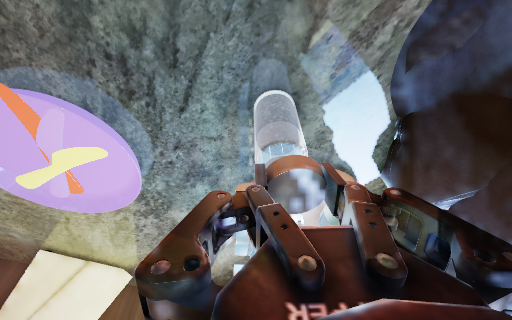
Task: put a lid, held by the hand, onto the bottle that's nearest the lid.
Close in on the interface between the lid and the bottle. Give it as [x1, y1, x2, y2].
[240, 120, 360, 240]
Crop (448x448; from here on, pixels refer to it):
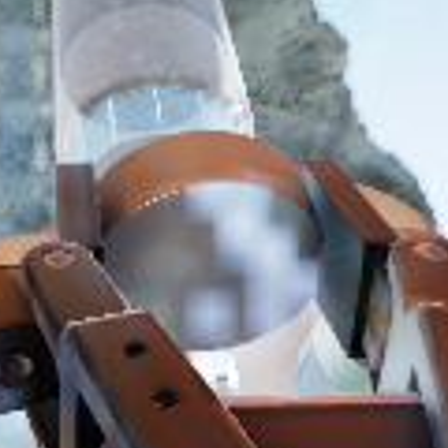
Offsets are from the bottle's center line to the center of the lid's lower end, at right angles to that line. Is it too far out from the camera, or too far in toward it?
Too far in toward the camera, 2.0 mm.
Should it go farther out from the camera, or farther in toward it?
Farther out from the camera, 2.0 mm.
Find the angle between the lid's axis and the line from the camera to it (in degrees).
43°
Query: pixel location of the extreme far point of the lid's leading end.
x=206, y=292
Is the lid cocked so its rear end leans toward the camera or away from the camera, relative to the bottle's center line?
Toward
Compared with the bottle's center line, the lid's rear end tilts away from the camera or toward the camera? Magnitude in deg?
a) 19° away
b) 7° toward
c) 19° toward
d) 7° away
b
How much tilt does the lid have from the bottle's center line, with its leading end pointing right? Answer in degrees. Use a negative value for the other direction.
-2
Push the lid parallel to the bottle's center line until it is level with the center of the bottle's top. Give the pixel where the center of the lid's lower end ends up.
x=188, y=182
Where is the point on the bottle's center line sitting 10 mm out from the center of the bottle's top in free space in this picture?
x=166, y=231
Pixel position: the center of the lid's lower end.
x=195, y=217
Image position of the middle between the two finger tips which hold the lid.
x=186, y=206
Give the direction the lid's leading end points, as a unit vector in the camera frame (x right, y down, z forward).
[-0.02, -0.61, 0.79]
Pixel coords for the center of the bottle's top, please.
x=161, y=193
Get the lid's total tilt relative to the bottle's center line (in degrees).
7°
